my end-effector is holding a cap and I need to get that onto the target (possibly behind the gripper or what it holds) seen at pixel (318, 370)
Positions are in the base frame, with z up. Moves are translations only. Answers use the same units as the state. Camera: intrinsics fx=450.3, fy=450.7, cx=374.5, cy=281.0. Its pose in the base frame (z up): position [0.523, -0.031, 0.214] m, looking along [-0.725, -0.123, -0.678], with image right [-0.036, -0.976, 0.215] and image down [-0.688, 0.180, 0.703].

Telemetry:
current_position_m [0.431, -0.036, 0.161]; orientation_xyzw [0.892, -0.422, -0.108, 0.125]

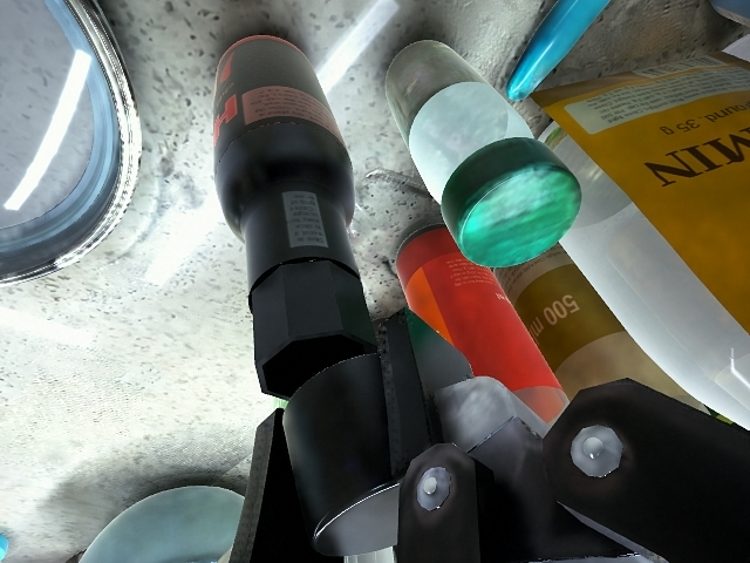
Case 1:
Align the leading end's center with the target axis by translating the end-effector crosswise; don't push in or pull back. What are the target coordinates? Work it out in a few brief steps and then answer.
Now at [0.431, -0.036, 0.161]
Move by [0.003, 0.007, 0.000]
x: 0.431 + 0.003 = 0.434
y: -0.036 + 0.007 = -0.029
z: 0.161 + 0.000 = 0.161
Final answer: [0.434, -0.029, 0.161]
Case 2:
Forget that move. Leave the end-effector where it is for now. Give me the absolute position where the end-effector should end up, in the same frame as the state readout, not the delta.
[0.431, -0.036, 0.161]
